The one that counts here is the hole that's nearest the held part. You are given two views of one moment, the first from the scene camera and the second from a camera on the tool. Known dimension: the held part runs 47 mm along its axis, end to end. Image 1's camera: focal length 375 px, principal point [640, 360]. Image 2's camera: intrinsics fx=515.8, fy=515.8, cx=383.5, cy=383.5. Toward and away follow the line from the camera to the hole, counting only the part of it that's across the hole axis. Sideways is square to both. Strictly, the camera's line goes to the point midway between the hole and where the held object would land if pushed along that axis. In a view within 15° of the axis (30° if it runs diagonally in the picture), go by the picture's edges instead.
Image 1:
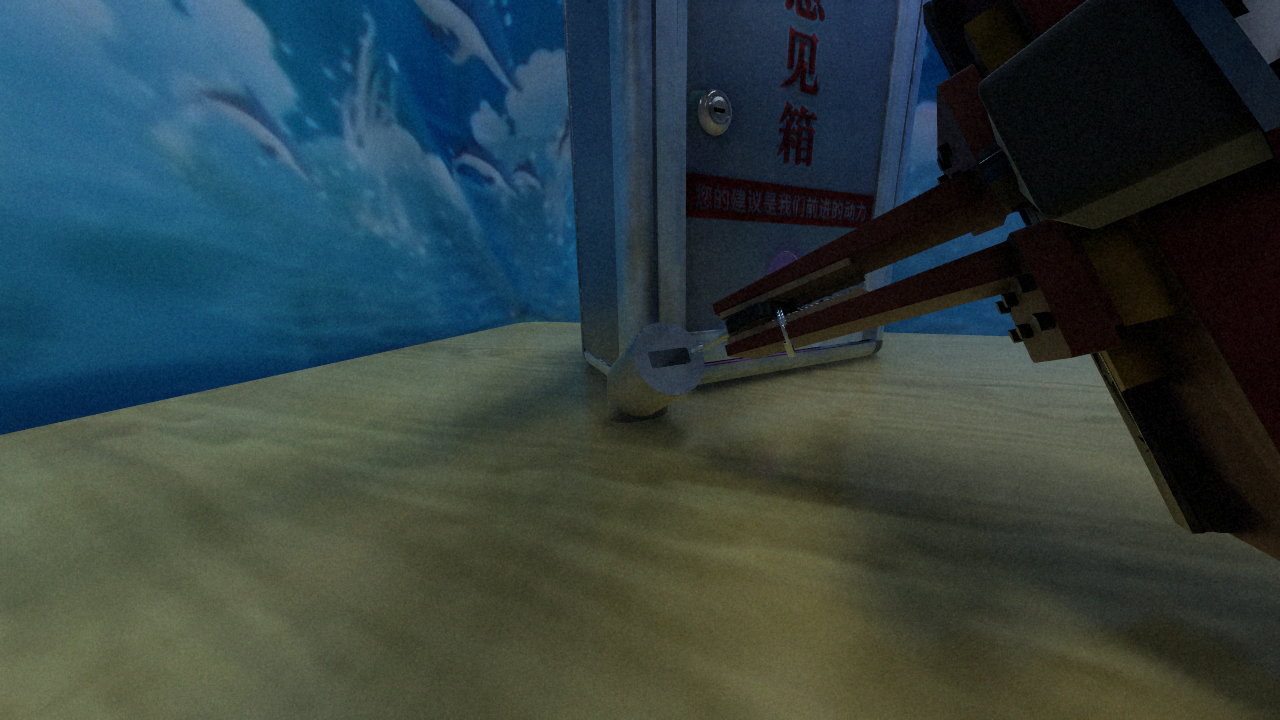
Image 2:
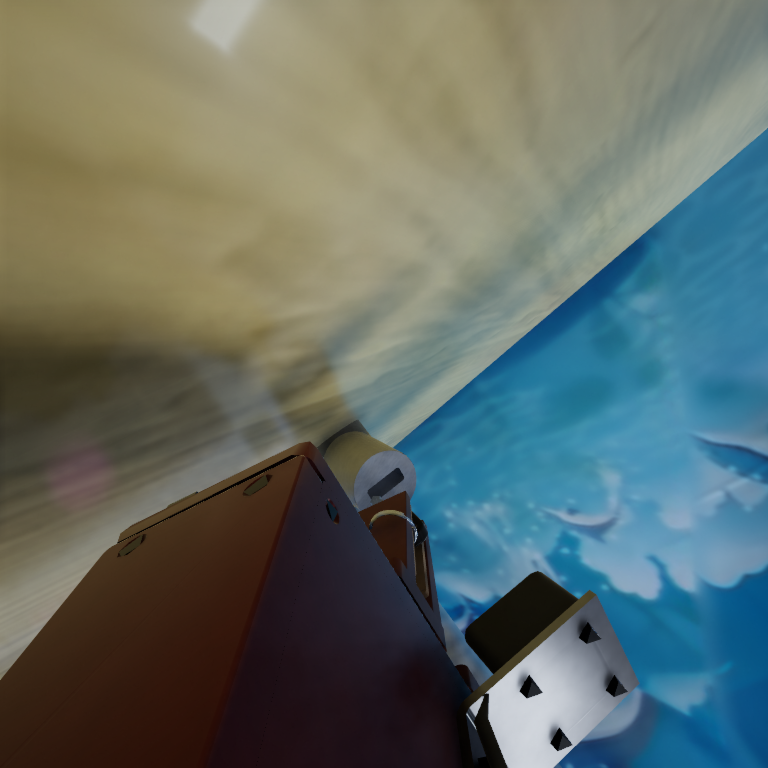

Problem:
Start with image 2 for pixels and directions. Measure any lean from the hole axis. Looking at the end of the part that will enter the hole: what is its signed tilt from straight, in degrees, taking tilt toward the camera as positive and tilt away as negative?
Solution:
-8°
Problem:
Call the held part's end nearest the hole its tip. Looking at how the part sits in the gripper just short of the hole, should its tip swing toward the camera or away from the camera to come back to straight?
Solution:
Its tip should swing 8° toward the camera.
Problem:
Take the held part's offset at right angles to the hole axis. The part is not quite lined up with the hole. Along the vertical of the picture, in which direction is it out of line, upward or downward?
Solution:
Downward
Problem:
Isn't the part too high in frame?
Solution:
No
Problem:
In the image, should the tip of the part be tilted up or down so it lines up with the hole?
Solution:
down
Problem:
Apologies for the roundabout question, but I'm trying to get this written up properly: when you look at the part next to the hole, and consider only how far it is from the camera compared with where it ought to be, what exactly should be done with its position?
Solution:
Move it farther from the camera
